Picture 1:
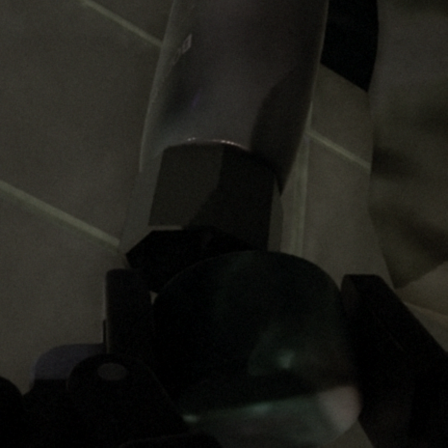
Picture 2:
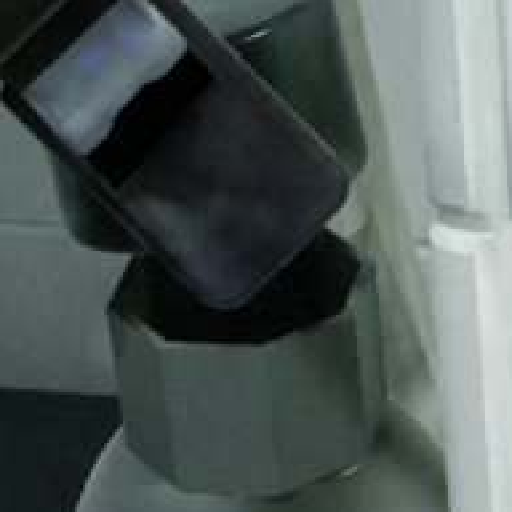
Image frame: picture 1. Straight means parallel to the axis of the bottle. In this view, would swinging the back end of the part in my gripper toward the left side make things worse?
No
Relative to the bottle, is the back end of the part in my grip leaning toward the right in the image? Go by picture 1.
Yes
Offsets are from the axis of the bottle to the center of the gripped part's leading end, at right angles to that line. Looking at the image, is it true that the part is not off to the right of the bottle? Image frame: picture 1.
No
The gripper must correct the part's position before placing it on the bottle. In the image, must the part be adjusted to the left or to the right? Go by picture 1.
To the left
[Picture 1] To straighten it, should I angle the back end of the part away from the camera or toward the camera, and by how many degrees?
Away from the camera, 4 degrees
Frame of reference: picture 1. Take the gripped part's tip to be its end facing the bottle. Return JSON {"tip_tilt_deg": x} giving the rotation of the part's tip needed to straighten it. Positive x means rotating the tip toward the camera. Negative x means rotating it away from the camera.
{"tip_tilt_deg": 4}
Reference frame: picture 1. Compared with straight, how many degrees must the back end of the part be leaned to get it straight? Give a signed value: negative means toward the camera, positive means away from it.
+4°
